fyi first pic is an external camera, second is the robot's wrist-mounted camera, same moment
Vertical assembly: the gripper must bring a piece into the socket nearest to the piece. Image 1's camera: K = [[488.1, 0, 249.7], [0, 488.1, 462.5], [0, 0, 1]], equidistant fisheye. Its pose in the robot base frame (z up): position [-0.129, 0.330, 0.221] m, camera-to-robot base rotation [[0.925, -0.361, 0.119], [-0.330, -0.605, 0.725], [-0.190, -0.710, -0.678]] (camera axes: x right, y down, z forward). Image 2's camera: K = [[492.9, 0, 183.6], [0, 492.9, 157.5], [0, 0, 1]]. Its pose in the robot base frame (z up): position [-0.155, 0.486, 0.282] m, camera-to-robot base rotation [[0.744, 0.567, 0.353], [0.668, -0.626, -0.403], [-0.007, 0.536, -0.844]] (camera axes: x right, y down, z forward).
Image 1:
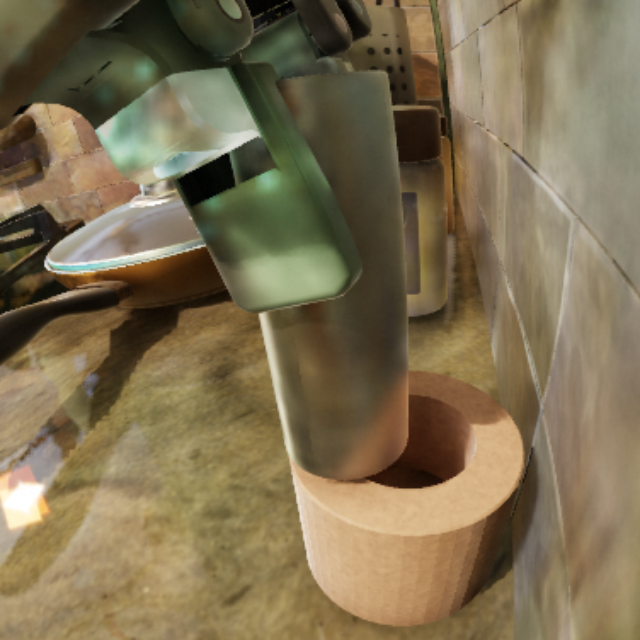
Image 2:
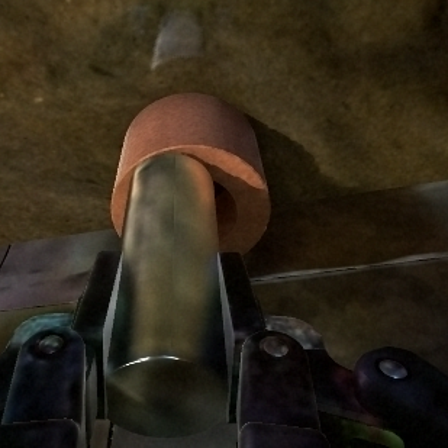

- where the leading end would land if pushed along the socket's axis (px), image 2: (171, 184)
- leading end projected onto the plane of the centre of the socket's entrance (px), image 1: (347, 443)
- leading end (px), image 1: (346, 437)
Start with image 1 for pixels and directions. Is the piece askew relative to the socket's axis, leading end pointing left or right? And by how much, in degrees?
0.4° right
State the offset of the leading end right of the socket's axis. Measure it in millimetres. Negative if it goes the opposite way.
-14.6
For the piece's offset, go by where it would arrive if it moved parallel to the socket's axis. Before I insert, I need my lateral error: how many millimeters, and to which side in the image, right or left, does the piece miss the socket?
14.6 mm, left
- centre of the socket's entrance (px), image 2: (190, 214)
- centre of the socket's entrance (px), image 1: (407, 436)
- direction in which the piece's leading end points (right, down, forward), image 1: [0.19, 0.72, 0.67]
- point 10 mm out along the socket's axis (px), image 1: (408, 403)
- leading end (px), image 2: (171, 188)
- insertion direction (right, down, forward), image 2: [0.01, -0.54, 0.84]
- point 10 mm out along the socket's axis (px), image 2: (190, 232)
